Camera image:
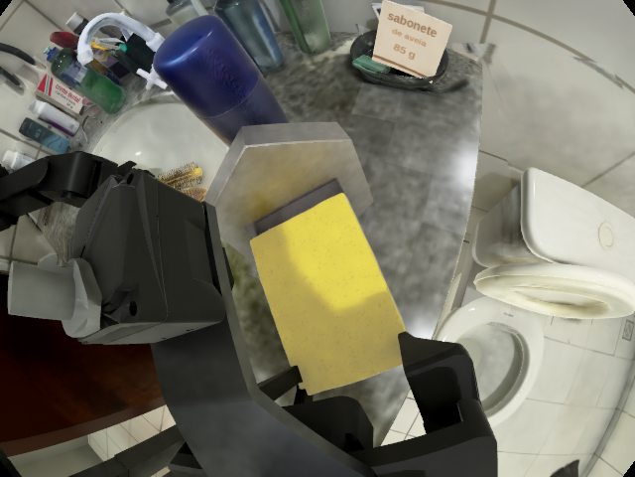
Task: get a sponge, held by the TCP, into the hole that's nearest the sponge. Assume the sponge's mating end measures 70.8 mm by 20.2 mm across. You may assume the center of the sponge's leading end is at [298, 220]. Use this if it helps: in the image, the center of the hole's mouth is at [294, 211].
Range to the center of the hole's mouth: 18.0 cm
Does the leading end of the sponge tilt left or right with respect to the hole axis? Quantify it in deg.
Left, 1°
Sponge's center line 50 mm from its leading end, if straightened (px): [321, 283]
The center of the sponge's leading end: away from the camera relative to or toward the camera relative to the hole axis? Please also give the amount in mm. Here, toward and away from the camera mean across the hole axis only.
Away, 1.6 mm
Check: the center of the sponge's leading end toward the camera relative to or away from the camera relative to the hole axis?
Away
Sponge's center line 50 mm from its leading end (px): [325, 290]
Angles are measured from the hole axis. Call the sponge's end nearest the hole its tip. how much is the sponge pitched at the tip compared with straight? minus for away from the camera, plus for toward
+17°
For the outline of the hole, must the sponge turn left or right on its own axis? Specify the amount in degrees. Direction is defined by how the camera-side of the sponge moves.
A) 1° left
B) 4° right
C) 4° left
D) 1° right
B
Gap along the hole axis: 7.3 mm
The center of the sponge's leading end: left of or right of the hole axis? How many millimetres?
Right, 0.4 mm
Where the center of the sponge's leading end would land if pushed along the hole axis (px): [295, 212]
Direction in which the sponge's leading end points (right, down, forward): [-0.35, -0.88, 0.33]
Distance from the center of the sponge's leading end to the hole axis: 1.6 mm
